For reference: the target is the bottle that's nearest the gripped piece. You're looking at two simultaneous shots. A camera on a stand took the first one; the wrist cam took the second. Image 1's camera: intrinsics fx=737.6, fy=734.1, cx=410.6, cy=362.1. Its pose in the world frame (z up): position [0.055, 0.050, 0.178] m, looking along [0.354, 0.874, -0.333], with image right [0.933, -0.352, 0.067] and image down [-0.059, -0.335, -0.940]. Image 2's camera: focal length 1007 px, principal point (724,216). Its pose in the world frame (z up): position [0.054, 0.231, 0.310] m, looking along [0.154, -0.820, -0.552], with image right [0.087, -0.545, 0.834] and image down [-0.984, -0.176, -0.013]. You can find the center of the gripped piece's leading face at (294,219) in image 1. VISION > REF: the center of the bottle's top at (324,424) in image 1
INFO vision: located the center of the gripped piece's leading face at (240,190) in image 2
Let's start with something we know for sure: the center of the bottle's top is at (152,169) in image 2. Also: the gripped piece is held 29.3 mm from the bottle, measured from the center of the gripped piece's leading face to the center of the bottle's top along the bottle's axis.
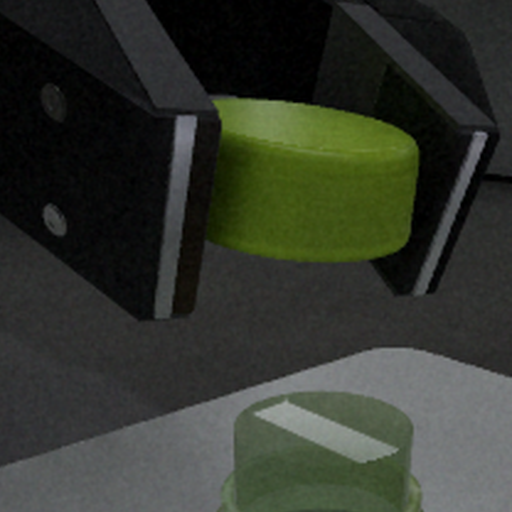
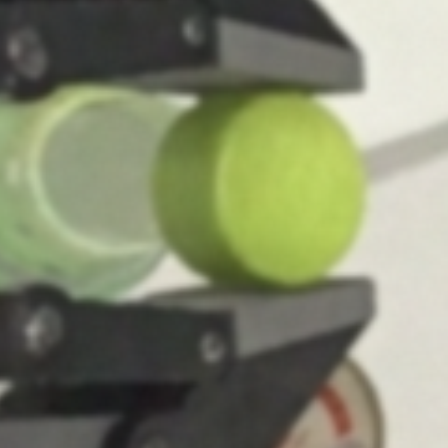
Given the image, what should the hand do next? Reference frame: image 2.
Swing the gripped piece's tail end 10° closer to the camera, pivoting on its leading end. Move the gripped piece 4.2 mm up in the image and 2.1 mm farther from the camera. Then push it straight on.
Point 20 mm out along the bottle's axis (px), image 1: (329,289)
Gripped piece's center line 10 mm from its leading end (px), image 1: (301,141)
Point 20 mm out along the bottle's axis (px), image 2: (217,164)
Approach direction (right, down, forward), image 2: [-0.83, 0.01, 0.55]
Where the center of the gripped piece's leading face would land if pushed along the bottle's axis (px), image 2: (142,195)
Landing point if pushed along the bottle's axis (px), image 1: (291,424)
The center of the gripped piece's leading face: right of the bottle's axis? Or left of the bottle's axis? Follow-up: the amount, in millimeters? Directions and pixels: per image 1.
Left, 4.7 mm
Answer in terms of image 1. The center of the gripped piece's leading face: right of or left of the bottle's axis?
Left
